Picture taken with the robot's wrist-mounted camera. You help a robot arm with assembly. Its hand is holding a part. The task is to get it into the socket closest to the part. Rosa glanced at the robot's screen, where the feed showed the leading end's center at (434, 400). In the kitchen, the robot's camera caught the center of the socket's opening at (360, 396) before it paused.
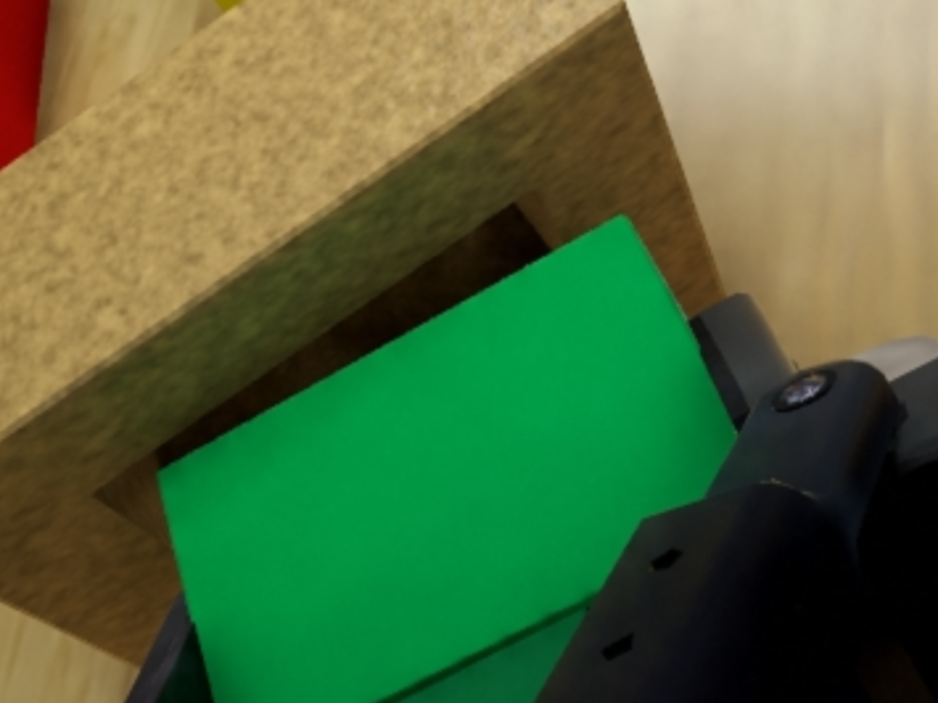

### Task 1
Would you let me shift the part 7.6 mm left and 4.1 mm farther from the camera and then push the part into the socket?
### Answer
Not yet. Swing the part's back end 10 deg right, pivoting on its leading end. Roll it 4 deg clockwise, as seen from its back end. Then make that move, and slide it straight in.
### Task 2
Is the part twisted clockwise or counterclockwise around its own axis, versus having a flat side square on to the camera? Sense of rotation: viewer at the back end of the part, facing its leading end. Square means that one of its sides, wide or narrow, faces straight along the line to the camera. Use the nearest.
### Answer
Counterclockwise
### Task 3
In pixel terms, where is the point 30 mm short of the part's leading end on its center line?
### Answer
(520, 617)
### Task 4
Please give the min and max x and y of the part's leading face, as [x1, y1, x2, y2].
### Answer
[152, 211, 696, 555]
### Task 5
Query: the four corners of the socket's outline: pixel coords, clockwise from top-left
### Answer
(89, 494), (534, 187), (597, 309), (211, 575)
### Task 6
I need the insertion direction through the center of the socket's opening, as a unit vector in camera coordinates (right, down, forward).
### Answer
[-0.44, -0.67, 0.60]
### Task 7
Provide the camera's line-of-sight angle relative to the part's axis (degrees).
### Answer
58 deg
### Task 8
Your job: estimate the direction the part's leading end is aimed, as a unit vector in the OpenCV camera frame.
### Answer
[-0.29, -0.73, 0.62]
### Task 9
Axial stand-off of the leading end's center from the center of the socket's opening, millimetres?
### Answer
8.7 mm
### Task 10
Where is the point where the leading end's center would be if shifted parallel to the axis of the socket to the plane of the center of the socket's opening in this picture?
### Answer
(401, 350)
